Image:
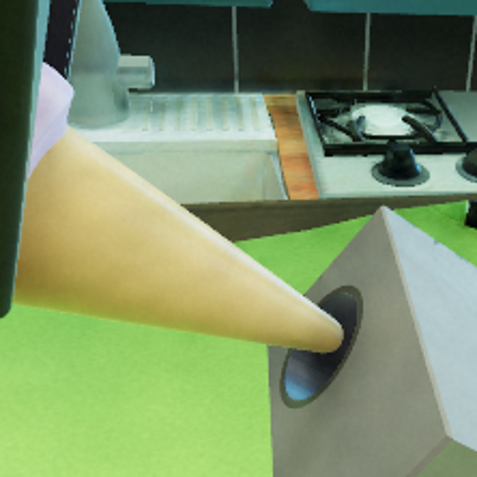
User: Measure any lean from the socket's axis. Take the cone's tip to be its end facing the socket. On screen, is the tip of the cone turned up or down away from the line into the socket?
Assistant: up
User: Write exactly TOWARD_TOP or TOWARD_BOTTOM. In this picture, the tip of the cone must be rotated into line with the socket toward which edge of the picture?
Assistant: TOWARD_BOTTOM
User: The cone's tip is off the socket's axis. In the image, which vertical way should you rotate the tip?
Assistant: Down
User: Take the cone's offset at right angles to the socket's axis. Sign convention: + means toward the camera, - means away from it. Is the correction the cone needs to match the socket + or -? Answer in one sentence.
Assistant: The correction is -.
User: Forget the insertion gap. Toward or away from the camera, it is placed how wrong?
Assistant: Too much toward the camera
